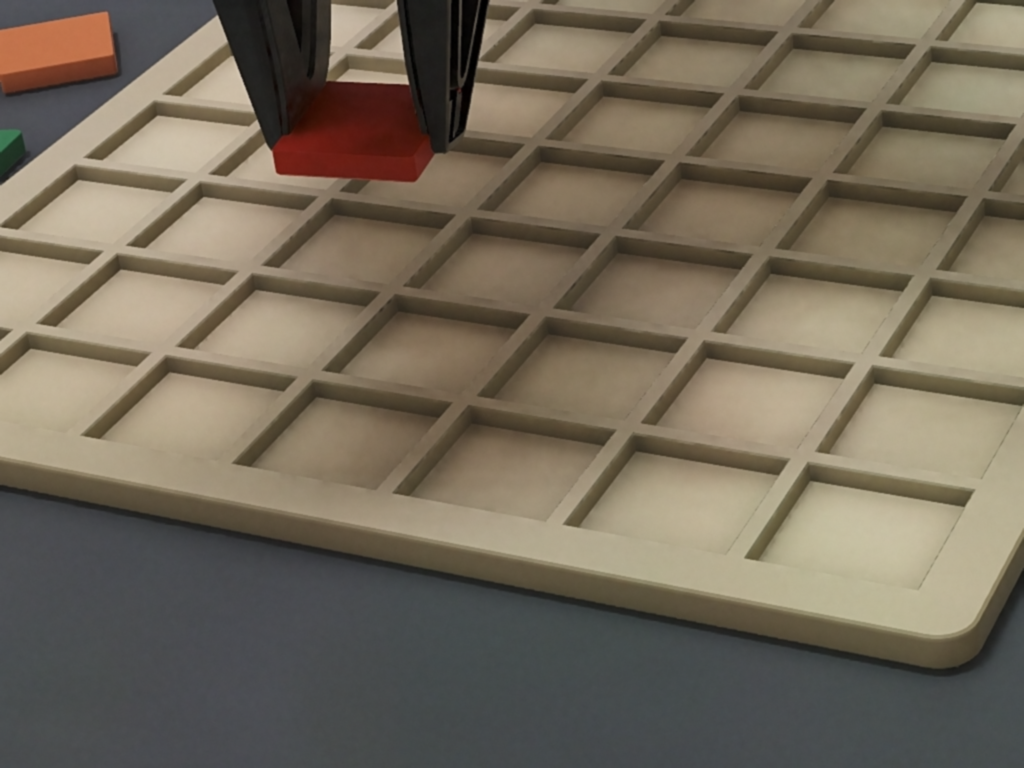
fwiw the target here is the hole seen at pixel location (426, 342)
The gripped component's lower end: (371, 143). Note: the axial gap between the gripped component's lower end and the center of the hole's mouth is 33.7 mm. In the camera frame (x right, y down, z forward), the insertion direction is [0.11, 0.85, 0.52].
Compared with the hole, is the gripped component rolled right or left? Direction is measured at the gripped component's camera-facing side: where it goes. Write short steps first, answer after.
Across its leading end, its midline runs from (302, 139) to (441, 146)
Matched to the hole, that would run from (306, 134) to (437, 152)
So it's rolled about 8° right
Final answer: right
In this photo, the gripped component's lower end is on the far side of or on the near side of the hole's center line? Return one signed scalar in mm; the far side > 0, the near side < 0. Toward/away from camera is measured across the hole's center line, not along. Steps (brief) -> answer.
Leading end at (371, 143), hole at (426, 342)
Gap along the axis ≈ 33.7 mm
Pushed straight in, it lands at (397, 315)
Its miss has a component of 30.5 px to the far side
Scale that way ≈ 2.87 px/mm
Offset = 30.5 / 2.87 = 10.6 mm
Final answer: 10.6
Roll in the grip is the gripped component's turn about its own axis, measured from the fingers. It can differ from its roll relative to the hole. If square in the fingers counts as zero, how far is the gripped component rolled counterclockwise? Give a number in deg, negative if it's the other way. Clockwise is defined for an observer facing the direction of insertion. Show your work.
Across its leading end, its midline runs from (302, 139) to (441, 146)
Square in the fingers, that would run from (299, 143) to (443, 142)
So it's rolled about 7° clockwise
Final answer: -7
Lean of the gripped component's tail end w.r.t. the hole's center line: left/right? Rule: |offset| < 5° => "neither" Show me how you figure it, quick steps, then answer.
Leading end at (371, 143)
10 mm back along its center line: (362, 90)
If it were straight, that would be at (363, 89)
The difference has a component of 0.3 px left
At about 6.02 px/mm, that's 0.3 / 6.02 = 0.0 mm
Its tail end leans asin(0.0 / 10) = 0° that way
Final answer: neither
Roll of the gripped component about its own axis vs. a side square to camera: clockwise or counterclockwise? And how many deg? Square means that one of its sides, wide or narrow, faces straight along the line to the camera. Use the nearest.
clockwise, 25°
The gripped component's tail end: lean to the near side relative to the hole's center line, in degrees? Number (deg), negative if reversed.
1
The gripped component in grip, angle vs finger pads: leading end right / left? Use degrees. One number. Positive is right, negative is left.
0
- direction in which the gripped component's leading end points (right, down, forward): [0.11, 0.83, 0.54]
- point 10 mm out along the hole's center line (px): (419, 291)
